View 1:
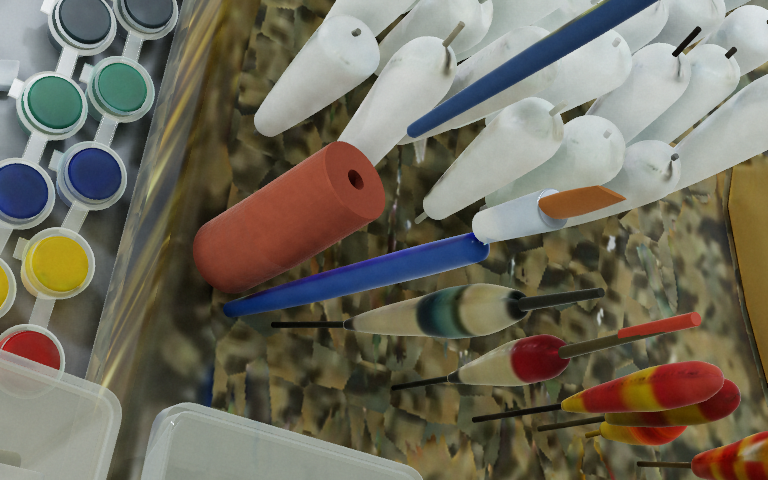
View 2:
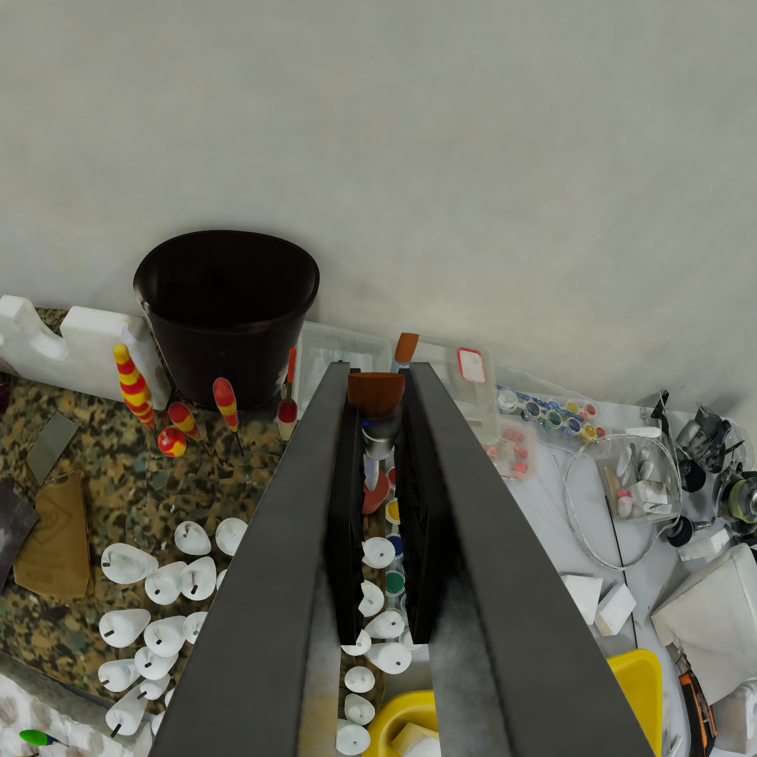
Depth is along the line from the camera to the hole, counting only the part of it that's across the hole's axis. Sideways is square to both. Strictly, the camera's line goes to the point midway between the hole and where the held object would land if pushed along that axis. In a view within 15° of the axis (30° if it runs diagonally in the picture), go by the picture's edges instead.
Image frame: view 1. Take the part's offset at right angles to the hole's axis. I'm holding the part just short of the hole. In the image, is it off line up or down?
up
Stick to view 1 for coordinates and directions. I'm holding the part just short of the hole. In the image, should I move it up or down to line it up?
down
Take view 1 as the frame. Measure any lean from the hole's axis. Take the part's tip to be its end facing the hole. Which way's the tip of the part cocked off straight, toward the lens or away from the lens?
Away
